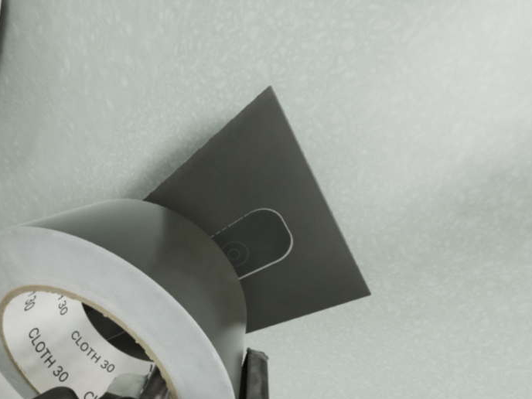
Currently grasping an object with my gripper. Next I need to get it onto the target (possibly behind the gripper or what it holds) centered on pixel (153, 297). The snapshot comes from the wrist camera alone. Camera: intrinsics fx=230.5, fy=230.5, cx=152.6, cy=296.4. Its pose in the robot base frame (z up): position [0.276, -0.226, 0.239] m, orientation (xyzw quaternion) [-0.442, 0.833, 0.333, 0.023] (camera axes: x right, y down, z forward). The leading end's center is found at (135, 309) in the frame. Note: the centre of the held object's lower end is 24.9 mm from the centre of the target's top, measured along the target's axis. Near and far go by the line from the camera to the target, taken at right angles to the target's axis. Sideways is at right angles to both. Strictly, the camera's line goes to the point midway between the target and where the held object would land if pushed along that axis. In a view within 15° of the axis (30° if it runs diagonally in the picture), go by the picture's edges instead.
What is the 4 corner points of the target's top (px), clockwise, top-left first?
(32, 298), (271, 81), (374, 295), (110, 376)
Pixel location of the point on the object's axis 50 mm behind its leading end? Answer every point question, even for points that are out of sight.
(79, 376)
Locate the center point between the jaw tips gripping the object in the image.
(214, 360)
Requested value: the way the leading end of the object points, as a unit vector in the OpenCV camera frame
[0.38, -0.49, 0.79]
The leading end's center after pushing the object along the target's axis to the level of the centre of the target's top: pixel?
(150, 287)
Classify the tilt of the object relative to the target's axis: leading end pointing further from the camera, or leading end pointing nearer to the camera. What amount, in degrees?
Further, 1°
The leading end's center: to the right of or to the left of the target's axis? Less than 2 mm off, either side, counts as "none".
Left
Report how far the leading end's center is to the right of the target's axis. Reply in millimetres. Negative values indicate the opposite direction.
-5.0
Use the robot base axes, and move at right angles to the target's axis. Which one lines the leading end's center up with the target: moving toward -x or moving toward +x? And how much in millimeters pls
-x, 6.9 mm
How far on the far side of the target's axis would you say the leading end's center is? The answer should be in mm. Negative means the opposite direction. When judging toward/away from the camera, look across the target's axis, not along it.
-6.0
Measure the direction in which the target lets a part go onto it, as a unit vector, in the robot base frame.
[0.00, 0.00, -1.00]
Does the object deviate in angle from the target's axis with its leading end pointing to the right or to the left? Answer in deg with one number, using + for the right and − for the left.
+4
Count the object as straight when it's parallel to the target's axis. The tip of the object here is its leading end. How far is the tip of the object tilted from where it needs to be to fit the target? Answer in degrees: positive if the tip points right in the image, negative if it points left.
+4°
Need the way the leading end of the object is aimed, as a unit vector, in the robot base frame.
[-0.07, -0.01, -1.00]
